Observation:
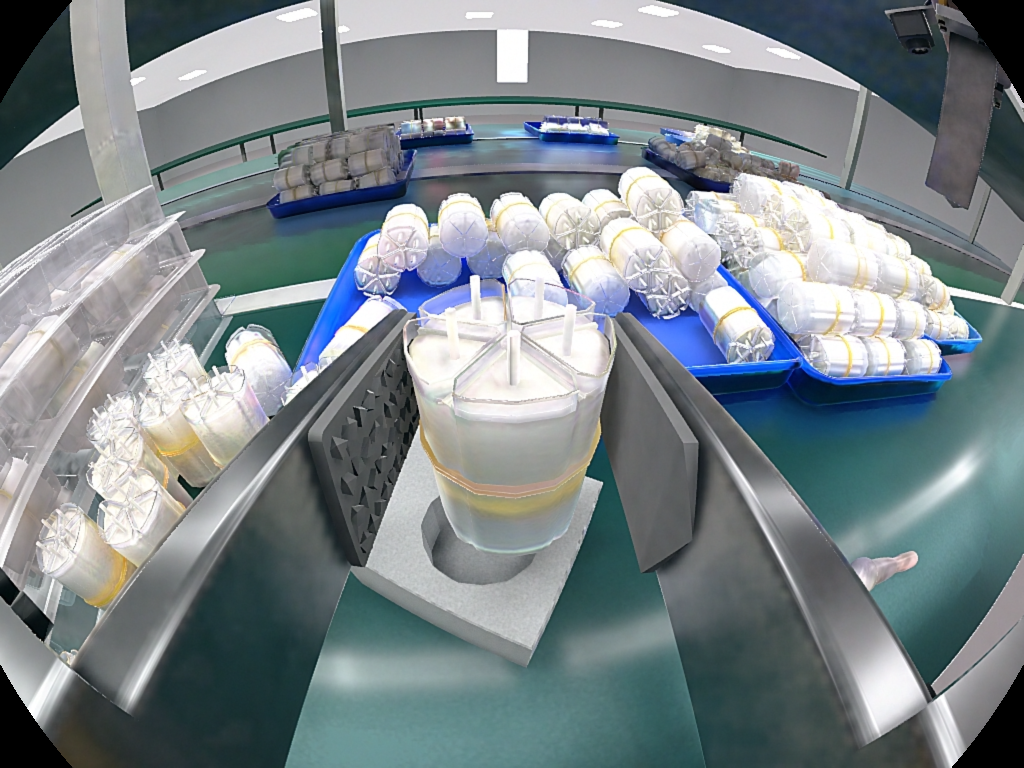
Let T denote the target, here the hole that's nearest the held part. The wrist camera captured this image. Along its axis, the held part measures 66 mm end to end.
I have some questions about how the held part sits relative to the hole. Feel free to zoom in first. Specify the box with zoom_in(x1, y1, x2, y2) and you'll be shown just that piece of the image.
zoom_in(230, 160, 780, 710)
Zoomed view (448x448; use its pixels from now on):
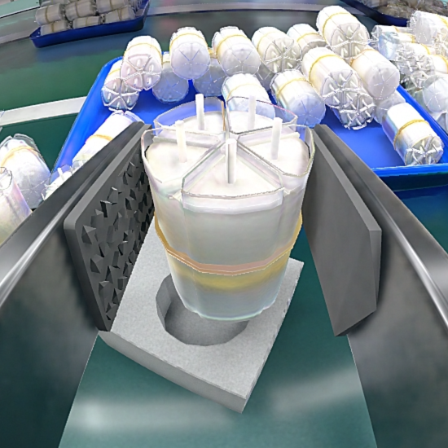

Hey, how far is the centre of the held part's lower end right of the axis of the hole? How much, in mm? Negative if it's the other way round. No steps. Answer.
+9

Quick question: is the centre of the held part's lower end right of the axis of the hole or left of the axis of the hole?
right
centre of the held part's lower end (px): (227, 276)

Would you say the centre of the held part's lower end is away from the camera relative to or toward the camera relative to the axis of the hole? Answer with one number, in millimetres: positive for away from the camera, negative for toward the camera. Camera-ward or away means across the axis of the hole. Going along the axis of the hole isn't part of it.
-3

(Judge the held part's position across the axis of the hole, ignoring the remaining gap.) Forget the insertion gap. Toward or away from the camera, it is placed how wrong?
Too much toward the camera
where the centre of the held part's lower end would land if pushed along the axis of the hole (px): (227, 305)
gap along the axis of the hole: 23 mm
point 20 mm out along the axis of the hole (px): (201, 276)
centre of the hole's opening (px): (204, 300)
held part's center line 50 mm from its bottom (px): (228, 167)
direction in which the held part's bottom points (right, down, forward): [0.00, 0.74, 0.67]
